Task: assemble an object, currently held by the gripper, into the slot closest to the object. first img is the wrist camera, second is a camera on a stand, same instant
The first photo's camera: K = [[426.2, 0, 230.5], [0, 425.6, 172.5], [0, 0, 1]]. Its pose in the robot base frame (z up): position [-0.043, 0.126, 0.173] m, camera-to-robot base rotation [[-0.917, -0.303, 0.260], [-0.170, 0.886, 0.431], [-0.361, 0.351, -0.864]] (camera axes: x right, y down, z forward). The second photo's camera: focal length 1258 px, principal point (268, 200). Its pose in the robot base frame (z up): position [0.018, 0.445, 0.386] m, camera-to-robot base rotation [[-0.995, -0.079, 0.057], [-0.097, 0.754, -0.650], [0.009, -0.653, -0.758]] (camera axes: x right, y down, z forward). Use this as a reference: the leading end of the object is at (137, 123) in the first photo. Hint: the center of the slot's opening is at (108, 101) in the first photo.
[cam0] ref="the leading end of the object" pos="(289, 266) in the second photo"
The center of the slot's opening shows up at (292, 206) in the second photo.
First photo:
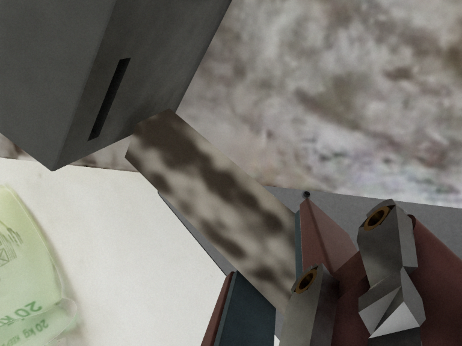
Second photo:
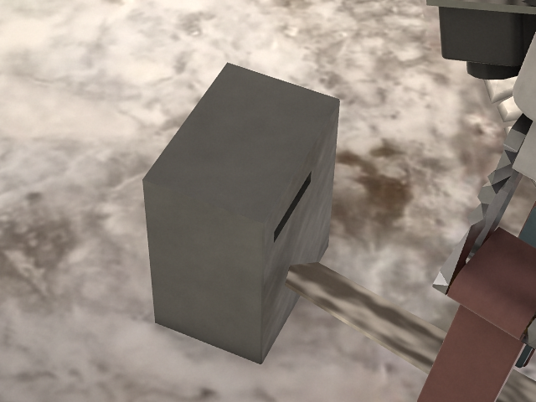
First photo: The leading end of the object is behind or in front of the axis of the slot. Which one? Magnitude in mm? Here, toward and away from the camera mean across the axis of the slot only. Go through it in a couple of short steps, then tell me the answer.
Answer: The first photo: leading end at (137, 123), slot at (108, 101)
The second photo: leading end at (289, 266), slot at (292, 206)
Let g be the gap along the axis, d the offset away from the first photo's camera, and s the offset downward in the first photo
s ≈ 0.5 mm
In the first photo it looks 12.5 mm out along the axis: 0.91 g + 0.41 d = 12.5
In the second photo it looks 19.8 mm across the axis (down is positive): 0.94 d + 0.34 s = 19.8
Solving: g = 4.3 mm, d = 20.9 mm
Final answer: Behind, 20.9 mm
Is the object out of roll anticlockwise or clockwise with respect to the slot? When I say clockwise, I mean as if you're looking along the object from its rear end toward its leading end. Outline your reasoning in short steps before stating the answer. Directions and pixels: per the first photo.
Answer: Across its leading end, its midline runs from (130, 130) to (143, 116)
Matched to the slot, that would run from (132, 130) to (141, 116)
So it's rolled about 27° clockwise
Final answer: Clockwise
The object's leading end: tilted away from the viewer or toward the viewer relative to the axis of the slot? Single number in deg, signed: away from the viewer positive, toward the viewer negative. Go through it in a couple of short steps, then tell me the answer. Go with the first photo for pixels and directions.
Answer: If it were straight, the object would be seen about 70° from end-on
It's seen about 78° from end-on
Its rear end leans 78 - 70 = 8° away from the viewer, so its leading end points toward the viewer
Final answer: -8
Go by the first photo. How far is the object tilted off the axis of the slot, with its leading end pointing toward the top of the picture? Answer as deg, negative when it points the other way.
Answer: 7
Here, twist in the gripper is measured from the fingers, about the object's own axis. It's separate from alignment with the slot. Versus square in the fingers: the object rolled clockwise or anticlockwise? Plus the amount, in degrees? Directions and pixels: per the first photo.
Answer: Clockwise, 15 degrees
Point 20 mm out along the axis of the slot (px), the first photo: (159, 137)
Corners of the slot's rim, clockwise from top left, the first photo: (119, 59), (131, 57), (98, 136), (87, 141)
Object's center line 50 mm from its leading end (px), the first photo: (239, 217)
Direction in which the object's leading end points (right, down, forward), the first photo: [-0.74, -0.68, -0.02]
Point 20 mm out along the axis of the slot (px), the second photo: (347, 225)
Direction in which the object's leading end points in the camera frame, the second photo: [-0.82, -0.46, 0.33]
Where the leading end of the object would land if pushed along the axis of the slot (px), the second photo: (278, 262)
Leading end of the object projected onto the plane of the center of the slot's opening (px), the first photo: (127, 116)
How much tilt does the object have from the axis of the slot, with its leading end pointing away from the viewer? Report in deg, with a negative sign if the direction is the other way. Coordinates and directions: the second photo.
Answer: 4
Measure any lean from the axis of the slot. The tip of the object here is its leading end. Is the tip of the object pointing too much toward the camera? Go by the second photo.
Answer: No
